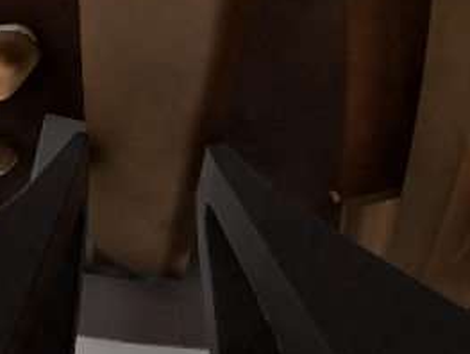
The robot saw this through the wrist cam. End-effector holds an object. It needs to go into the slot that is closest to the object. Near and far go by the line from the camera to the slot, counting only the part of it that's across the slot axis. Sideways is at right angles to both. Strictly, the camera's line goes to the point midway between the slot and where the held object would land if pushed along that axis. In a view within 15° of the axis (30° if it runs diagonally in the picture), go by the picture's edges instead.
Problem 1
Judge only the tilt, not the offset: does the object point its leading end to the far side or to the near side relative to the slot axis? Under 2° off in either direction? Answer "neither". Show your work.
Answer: Leading end at (141, 256)
50 mm back along its center line: (151, 163)
If it were straight, that would be at (201, 145)
The difference has a component of 31.2 px to the near side
At about 2.69 px/mm, that's 31.2 / 2.69 = 11.6 mm
Its rear end leans asin(11.6 / 50) = 13° that way, so its leading end points to the far side
Final answer: Far side
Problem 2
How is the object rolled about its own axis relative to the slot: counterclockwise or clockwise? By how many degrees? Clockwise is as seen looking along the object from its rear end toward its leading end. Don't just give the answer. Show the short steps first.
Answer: Across its leading end, its midline runs from (98, 247) to (185, 265)
Matched to the slot, that would run from (97, 255) to (186, 257)
So it's rolled about 11° clockwise
Final answer: 11° clockwise
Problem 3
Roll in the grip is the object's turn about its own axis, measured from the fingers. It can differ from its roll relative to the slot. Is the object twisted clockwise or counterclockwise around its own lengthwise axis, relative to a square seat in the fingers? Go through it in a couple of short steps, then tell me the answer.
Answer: Across its leading end, its midline runs from (98, 247) to (185, 265)
Square in the fingers, that would run from (97, 256) to (186, 256)
So it's rolled about 12° clockwise
Final answer: Clockwise
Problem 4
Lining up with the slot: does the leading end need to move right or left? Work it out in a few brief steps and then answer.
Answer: Leading end at (141, 256), slot at (119, 262)
Gap along the axis ≈ 6.1 mm
Pushed straight in, it lands at (136, 267)
Its miss has a component of 16.8 px right
Scale that way ≈ 3.15 px/mm
Offset = 16.8 / 3.15 = 5.3 mm
Final answer: Left
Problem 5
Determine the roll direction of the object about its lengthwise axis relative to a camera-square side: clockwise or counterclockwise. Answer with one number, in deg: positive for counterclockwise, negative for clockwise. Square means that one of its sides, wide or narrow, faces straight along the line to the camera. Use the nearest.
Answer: -7
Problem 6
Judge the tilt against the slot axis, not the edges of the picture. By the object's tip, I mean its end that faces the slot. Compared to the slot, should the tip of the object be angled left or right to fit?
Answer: Left.
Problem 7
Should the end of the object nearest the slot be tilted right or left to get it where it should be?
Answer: left
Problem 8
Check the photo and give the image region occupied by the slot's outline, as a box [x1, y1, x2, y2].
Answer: [74, 239, 162, 284]
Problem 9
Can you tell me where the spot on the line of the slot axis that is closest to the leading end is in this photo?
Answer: (124, 252)
